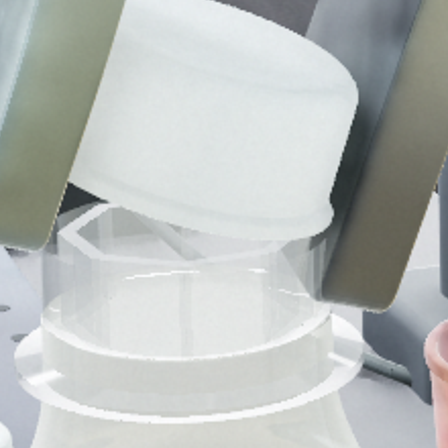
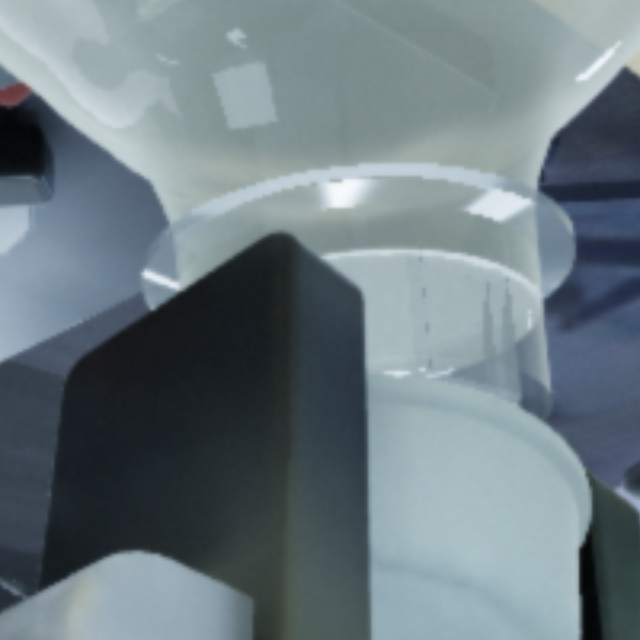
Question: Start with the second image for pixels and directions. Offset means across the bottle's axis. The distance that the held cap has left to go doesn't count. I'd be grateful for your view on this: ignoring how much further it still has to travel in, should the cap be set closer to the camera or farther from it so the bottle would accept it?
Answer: closer
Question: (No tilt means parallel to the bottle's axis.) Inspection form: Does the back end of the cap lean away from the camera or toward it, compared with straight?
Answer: The back end leans 19° toward the camera.
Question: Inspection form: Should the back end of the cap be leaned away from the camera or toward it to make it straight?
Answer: The back end should be leaned 19° away from the camera.
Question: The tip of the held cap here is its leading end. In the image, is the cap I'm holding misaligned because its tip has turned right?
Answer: Yes
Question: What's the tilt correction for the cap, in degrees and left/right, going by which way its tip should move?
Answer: 5° left
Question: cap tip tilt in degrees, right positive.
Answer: 5
